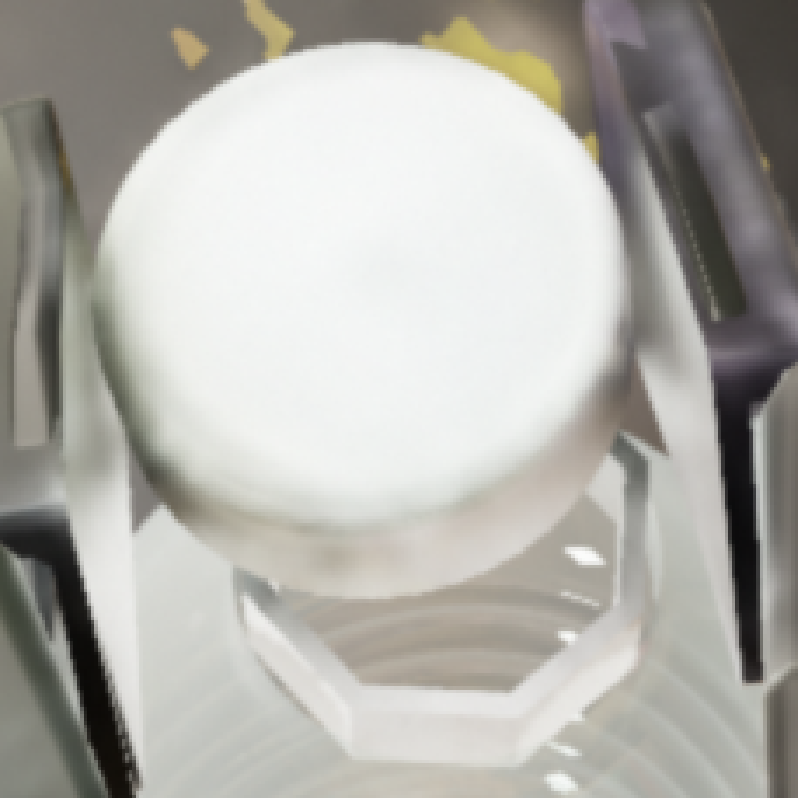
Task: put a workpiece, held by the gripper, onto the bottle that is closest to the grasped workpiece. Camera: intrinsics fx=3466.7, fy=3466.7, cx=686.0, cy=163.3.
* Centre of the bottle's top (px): [448, 524]
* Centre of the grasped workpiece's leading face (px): [376, 356]
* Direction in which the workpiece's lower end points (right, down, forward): [0.01, 0.44, 0.90]
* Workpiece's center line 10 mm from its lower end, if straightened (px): [374, 275]
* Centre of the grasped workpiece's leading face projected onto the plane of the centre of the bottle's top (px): [376, 380]

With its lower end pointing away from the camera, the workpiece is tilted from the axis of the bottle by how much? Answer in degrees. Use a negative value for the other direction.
3

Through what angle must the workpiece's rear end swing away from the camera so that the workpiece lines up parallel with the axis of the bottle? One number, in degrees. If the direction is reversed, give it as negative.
3

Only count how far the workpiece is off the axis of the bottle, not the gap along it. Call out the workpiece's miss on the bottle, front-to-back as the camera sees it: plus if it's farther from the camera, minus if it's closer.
+9 mm

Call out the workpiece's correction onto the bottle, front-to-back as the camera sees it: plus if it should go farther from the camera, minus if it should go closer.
-9 mm

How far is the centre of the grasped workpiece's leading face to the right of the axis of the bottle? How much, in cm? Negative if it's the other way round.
-0.4

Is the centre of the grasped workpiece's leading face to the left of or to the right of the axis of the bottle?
Left

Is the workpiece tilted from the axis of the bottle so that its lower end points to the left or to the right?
Right

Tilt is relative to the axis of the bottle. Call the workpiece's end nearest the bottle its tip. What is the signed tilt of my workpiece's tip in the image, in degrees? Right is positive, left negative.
5°
